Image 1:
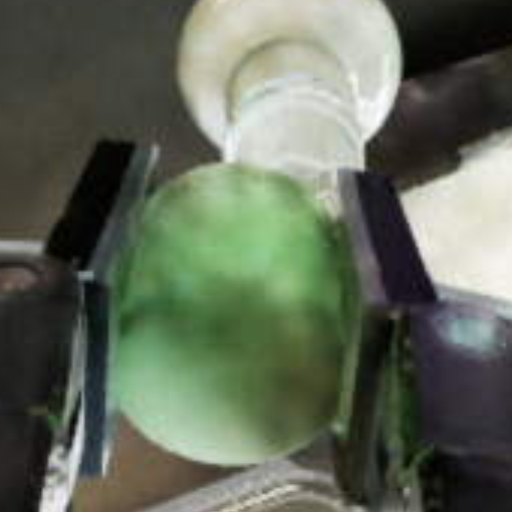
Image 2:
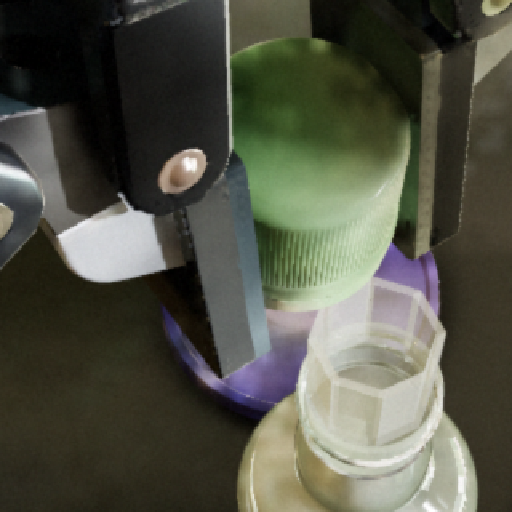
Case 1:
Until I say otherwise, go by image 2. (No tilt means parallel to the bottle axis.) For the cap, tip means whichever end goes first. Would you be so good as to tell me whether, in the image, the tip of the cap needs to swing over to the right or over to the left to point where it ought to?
It needs to swing 2° over to the right.
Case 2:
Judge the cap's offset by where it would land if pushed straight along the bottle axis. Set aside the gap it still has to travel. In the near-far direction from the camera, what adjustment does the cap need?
Move it nearer the camera.
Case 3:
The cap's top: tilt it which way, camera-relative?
Away from the camera.
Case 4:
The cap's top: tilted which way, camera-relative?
Toward the camera.
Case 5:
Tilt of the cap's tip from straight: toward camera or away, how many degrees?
Away, 4°
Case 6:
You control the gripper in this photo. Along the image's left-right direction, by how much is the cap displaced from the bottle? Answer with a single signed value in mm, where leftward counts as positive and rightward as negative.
+13 mm
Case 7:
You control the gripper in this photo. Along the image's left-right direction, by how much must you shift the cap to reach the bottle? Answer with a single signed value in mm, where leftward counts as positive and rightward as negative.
-13 mm
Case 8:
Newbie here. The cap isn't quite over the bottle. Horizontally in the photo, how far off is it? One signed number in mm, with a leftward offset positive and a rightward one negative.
+13 mm
